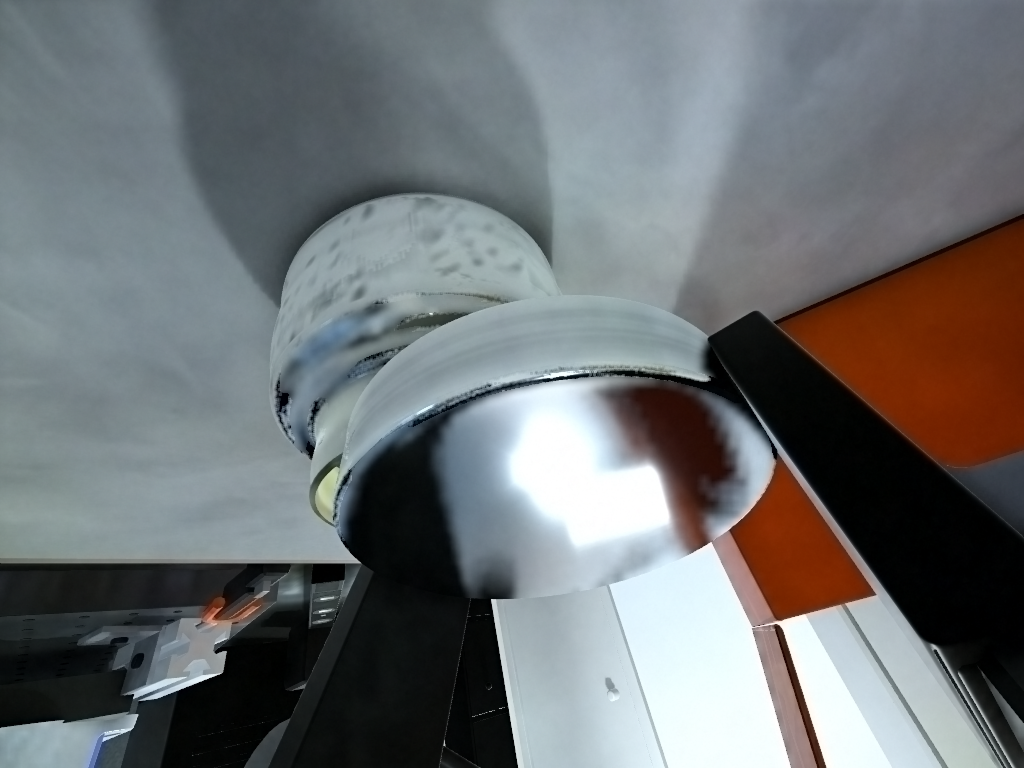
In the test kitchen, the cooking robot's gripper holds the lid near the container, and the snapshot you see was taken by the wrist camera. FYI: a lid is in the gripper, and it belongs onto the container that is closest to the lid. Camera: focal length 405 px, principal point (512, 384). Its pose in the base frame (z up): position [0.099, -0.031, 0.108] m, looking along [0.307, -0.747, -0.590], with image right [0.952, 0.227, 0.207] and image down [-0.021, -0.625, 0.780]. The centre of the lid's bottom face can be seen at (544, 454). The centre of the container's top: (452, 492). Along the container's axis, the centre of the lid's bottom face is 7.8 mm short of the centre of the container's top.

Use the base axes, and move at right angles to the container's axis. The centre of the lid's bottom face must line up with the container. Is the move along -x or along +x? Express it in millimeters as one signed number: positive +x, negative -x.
-11.3
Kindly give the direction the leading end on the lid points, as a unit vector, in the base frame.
[0.13, -0.12, -0.98]
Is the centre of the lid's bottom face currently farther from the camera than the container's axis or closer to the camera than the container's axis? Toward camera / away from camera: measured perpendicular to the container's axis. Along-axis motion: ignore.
closer
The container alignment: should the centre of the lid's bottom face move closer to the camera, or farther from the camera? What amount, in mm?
25.5 mm farther
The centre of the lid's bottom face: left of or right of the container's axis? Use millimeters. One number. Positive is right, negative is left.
18.9
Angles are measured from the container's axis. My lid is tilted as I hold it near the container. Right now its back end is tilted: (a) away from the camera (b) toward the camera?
b
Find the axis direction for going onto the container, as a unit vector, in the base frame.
[0.00, 0.00, -1.00]
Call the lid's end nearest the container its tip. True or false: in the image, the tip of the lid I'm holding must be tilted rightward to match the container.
False
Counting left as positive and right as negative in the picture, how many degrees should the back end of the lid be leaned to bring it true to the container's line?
-6°
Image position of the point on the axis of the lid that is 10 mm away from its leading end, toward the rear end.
(554, 507)
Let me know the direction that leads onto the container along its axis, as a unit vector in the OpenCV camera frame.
[-0.21, -0.78, 0.59]
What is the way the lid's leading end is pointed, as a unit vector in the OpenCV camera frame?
[-0.10, -0.70, 0.71]
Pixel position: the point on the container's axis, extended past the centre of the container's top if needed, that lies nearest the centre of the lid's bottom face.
(456, 525)
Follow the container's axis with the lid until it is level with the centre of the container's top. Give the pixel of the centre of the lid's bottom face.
(533, 416)
